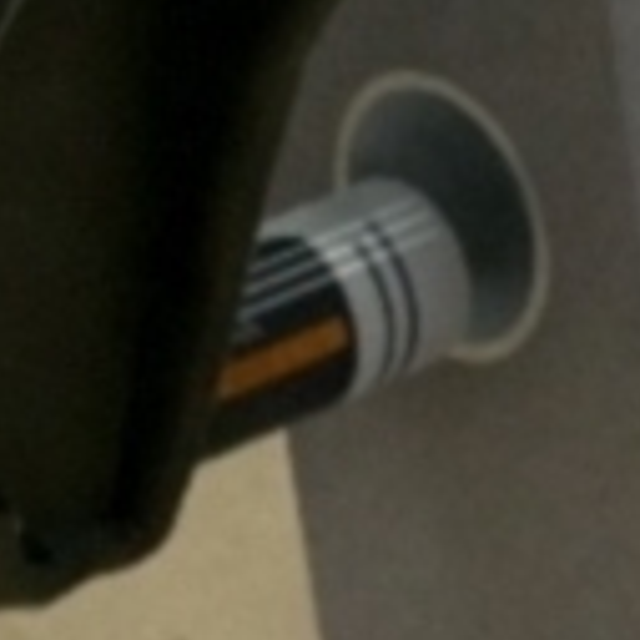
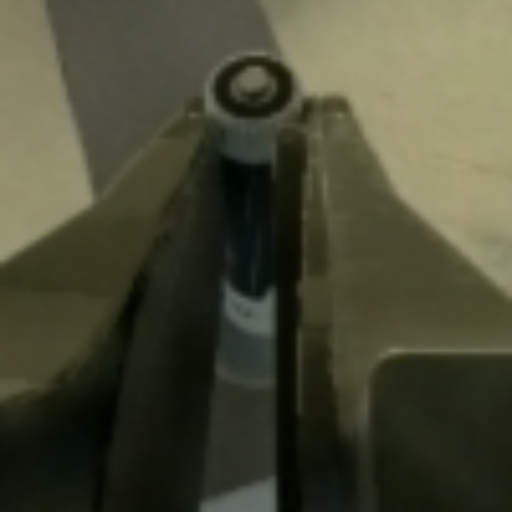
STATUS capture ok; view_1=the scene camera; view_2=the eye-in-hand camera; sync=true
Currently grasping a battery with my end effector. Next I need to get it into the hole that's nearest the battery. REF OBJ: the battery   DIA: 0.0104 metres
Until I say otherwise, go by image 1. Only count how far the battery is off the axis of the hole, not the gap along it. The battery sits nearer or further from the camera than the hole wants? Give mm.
Further, 2 mm.

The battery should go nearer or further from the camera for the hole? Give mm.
Nearer, 2 mm.

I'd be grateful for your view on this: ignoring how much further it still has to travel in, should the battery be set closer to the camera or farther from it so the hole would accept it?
closer

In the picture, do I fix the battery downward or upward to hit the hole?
Fix it upward in the picture.

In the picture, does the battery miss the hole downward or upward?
It misses downward in the picture.

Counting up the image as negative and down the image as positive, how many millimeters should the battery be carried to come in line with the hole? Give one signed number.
-2 mm
